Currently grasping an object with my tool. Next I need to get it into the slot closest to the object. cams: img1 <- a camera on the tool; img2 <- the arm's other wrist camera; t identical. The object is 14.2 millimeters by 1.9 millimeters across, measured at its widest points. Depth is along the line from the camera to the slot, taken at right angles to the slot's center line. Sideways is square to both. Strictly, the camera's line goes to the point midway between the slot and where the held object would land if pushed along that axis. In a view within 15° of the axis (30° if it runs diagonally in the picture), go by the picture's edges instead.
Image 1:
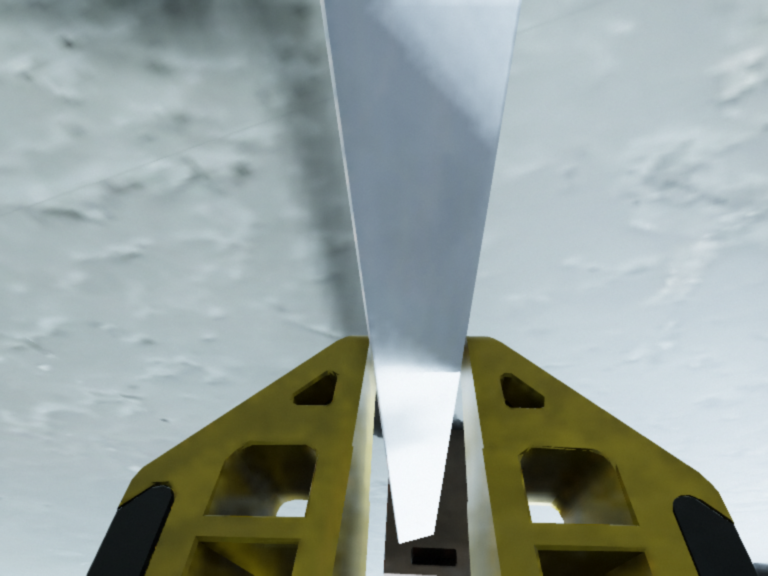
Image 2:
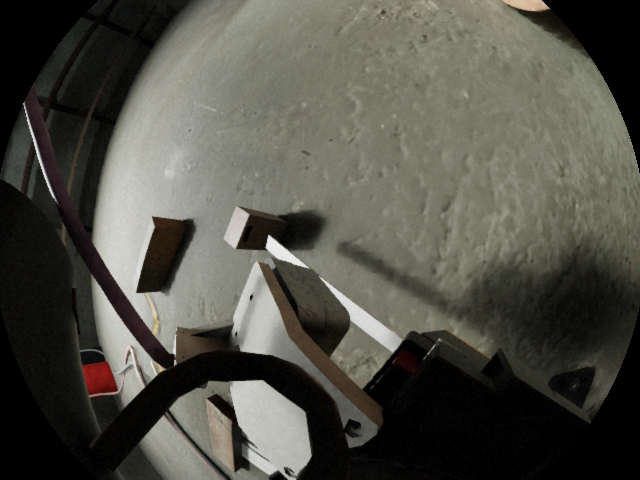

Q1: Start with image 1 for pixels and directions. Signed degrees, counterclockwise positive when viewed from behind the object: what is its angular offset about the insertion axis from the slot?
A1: +17
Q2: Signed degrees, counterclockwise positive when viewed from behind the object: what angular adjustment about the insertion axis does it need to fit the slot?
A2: -17
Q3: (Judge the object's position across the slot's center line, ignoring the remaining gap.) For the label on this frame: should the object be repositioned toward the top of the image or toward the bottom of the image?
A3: Bottom
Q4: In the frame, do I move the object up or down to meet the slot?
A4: down
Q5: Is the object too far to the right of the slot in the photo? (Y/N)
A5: N
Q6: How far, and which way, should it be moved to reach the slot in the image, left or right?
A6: 6.8 mm right
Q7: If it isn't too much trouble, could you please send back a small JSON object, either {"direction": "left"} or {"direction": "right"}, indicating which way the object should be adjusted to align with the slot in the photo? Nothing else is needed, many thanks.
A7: {"direction": "right"}
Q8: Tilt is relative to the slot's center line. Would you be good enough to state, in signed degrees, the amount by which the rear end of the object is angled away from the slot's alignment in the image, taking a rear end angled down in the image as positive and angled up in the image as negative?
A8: +7°
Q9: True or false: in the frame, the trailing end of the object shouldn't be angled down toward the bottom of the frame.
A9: True
